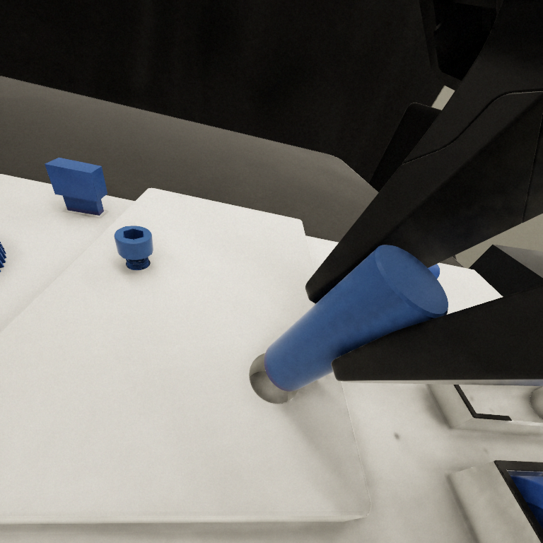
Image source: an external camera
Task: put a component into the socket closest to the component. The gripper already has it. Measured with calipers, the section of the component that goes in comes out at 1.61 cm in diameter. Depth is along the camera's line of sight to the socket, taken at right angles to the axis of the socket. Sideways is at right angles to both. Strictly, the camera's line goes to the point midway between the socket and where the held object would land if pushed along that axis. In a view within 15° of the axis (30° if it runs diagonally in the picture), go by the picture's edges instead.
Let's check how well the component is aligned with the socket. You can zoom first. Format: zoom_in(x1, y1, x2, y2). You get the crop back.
zoom_in(180, 160, 480, 460)
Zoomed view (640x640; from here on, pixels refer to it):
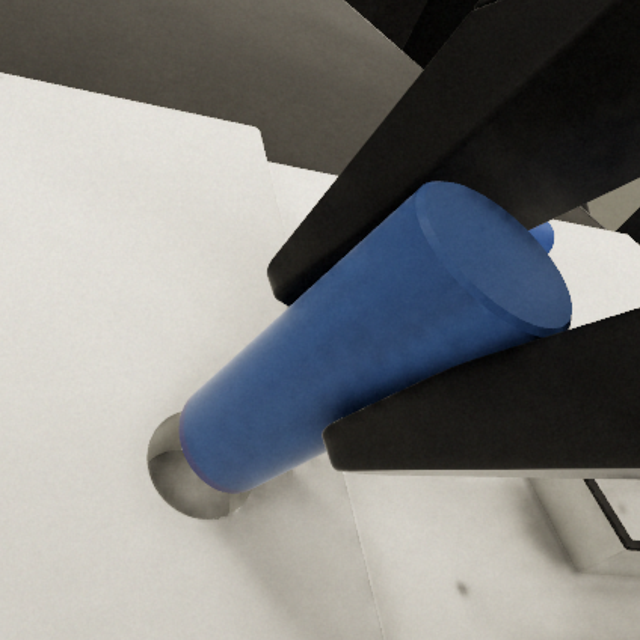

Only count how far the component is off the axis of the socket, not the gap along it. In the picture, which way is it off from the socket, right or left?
right

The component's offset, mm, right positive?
1.6 mm

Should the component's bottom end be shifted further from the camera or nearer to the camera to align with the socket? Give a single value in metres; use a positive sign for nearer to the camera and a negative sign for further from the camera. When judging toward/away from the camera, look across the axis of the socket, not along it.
+0.0030

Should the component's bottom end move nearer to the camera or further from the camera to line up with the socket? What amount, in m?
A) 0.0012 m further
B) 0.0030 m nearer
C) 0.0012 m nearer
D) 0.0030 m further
B

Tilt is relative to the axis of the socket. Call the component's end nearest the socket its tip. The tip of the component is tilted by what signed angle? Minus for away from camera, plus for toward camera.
-3°

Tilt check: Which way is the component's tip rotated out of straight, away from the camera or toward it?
The tip is rotated 3° away from the camera.

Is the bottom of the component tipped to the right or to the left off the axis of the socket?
left

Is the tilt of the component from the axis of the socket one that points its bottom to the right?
no
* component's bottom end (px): (225, 436)
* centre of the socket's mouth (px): (201, 459)
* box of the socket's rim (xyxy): [147, 410, 254, 518]
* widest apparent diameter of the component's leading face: 112 px
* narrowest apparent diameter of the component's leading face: 89 px
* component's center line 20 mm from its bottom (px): (299, 386)
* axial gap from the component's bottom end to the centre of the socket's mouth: 0.0041 m
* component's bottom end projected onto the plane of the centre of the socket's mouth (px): (218, 449)
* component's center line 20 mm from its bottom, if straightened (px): (268, 358)
